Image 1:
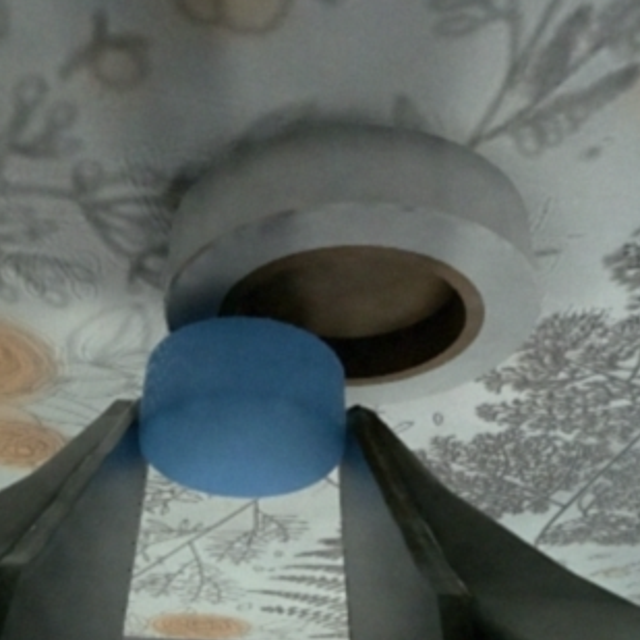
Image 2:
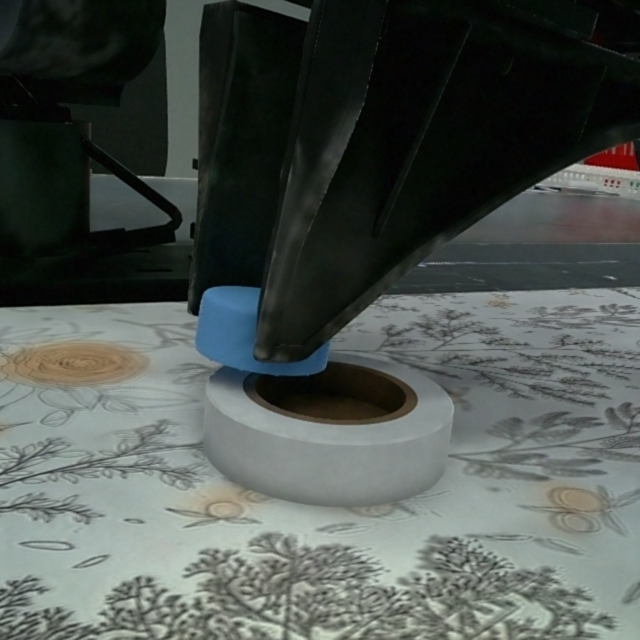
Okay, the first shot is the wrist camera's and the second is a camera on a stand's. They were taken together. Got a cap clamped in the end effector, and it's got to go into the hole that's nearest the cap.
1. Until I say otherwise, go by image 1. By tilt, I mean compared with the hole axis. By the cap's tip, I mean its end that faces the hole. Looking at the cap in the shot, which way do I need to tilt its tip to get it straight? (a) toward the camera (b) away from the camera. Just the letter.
a
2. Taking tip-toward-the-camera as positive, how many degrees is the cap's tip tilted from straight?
-7 degrees
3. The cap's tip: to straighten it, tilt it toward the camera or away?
Toward, by 7°.
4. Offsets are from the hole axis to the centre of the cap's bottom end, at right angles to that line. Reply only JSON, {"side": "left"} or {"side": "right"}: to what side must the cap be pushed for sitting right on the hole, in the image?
{"side": "right"}
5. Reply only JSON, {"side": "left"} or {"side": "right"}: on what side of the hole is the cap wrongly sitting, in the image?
{"side": "left"}
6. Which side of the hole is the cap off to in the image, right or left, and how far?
Left, 16.8 mm
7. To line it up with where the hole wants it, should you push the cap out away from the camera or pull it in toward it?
Pull in
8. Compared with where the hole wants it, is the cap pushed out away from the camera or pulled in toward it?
Pushed out
